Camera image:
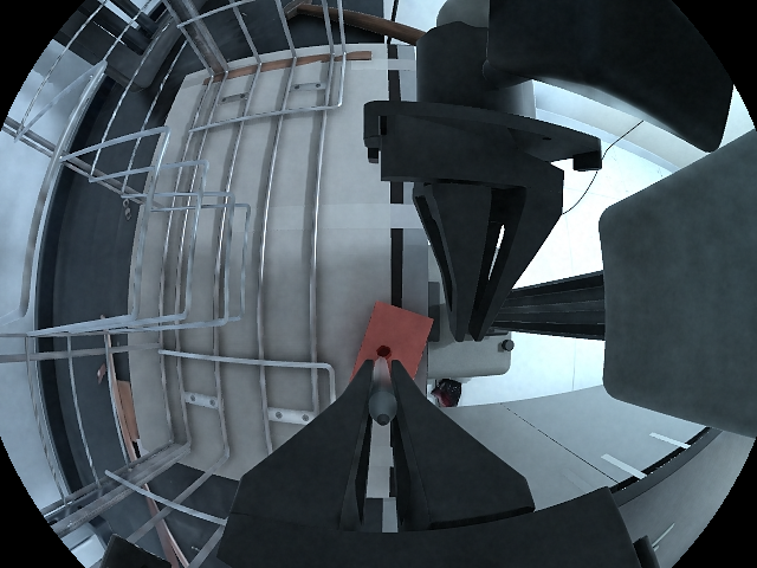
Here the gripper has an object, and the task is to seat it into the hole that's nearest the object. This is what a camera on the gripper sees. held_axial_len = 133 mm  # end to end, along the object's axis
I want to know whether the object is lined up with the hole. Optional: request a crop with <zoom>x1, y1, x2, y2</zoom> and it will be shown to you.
<zoom>320, 290, 440, 410</zoom>
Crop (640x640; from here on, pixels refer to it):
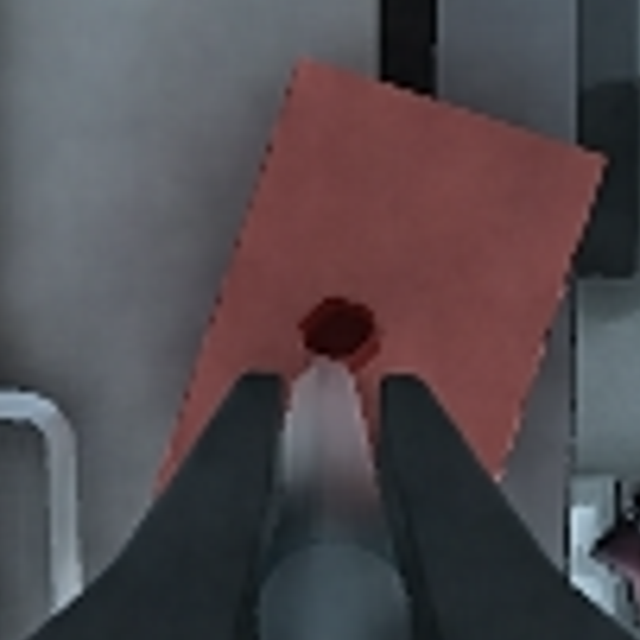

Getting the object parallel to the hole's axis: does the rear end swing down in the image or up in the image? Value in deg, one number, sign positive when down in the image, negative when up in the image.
4

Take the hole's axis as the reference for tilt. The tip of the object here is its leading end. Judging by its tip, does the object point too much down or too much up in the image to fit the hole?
down

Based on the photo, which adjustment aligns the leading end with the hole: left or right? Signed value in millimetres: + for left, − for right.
-2.0

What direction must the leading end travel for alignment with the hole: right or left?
right

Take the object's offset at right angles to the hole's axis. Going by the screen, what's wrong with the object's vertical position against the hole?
It's low
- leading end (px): (325, 395)
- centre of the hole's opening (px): (338, 338)
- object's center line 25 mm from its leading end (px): (326, 418)
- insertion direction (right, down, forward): [-0.01, 0.10, 0.99]
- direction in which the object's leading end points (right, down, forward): [0.01, 0.17, 0.98]
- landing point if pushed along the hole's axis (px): (323, 382)
